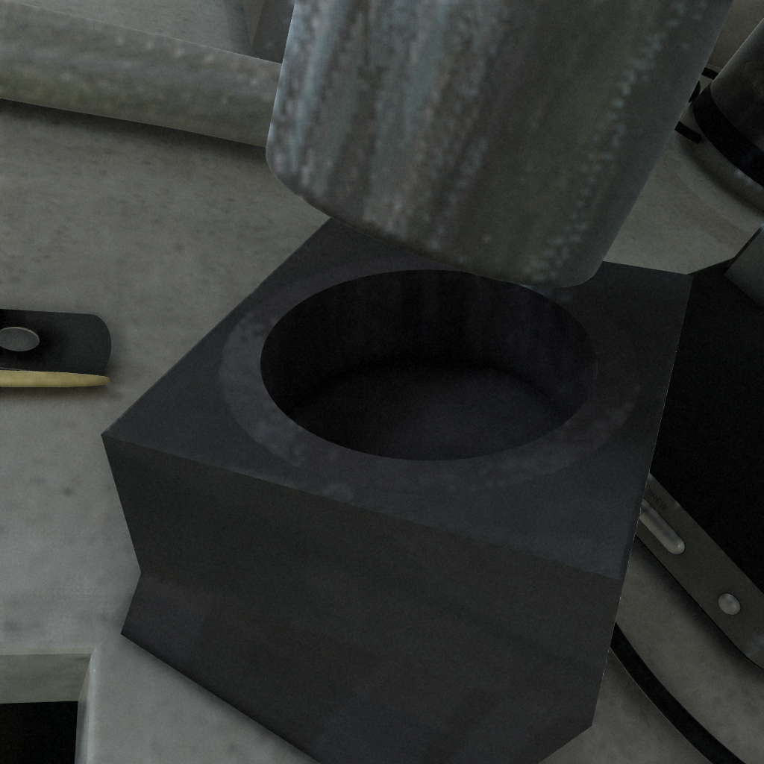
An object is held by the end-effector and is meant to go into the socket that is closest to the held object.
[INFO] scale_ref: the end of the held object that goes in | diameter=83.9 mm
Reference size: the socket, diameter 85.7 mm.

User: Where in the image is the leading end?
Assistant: (428, 218)
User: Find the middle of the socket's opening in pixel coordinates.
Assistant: (427, 349)
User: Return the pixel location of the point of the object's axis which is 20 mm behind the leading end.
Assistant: (459, 134)
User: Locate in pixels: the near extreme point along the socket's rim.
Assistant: (426, 460)
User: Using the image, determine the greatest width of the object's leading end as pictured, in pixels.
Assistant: 339
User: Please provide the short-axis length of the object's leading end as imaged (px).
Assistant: 72
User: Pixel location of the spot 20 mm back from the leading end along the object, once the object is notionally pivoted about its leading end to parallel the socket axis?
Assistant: (429, 133)
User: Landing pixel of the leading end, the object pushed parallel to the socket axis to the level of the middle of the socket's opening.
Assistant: (427, 348)
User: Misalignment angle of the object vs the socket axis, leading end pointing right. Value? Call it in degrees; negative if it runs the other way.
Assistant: -20
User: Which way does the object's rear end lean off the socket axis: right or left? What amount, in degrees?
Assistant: 20° right
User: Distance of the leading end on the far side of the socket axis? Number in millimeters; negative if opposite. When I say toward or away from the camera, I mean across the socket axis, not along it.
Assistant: +0.7
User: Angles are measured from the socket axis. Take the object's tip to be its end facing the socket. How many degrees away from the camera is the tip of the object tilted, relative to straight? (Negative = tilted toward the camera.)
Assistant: -12°
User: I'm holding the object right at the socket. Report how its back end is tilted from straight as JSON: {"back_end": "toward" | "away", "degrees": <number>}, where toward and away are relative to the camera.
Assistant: {"back_end": "away", "degrees": 12}
